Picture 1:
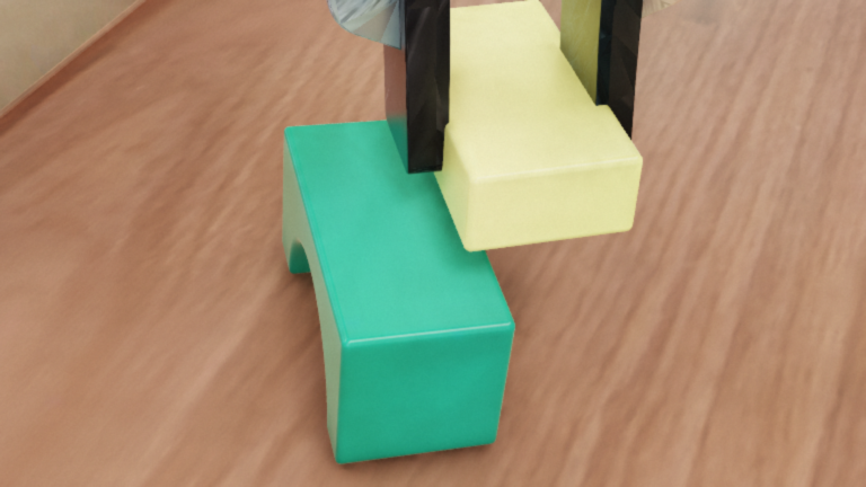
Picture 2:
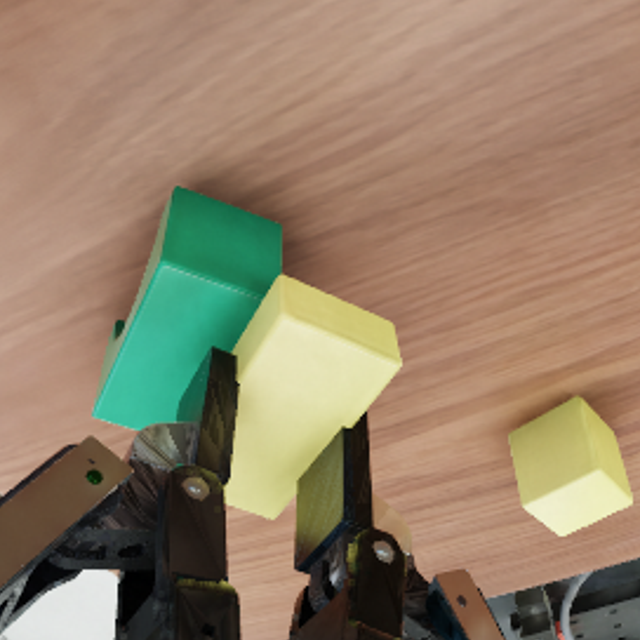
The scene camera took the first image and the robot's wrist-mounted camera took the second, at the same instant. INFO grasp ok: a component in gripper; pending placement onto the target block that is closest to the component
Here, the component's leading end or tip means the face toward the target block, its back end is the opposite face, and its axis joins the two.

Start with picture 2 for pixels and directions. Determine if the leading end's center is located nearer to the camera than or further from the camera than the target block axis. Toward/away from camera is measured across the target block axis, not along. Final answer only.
Nearer
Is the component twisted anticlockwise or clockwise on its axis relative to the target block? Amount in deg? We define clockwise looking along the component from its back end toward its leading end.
1 degree clockwise
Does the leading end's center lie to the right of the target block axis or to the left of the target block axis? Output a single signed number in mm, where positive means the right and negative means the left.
24.6
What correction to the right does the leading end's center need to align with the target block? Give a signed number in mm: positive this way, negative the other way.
-24.6
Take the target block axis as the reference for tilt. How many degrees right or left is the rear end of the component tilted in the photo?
2° left.
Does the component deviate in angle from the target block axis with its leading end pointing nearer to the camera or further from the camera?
Further
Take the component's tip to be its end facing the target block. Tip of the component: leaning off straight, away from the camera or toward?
Away
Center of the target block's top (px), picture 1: [390, 216]
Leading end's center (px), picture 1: [503, 149]
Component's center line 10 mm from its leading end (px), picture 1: [505, 101]
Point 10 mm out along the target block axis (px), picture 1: [394, 171]
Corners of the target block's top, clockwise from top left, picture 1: [283, 123], [433, 113], [517, 325], [338, 344]
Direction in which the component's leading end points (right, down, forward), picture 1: [0.00, 0.81, 0.58]
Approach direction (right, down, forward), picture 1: [-0.08, 0.76, 0.64]
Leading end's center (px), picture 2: [276, 387]
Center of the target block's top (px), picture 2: [176, 366]
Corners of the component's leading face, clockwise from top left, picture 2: [279, 270], [395, 321], [274, 478], [175, 443]
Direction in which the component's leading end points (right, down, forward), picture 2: [0.09, -0.67, 0.74]
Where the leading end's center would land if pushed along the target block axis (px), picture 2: [277, 370]
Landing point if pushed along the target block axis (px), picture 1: [500, 173]
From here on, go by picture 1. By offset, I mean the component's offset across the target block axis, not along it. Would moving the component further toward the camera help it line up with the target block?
Yes
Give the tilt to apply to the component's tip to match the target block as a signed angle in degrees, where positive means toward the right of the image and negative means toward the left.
-5°
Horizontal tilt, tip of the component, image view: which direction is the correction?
Left
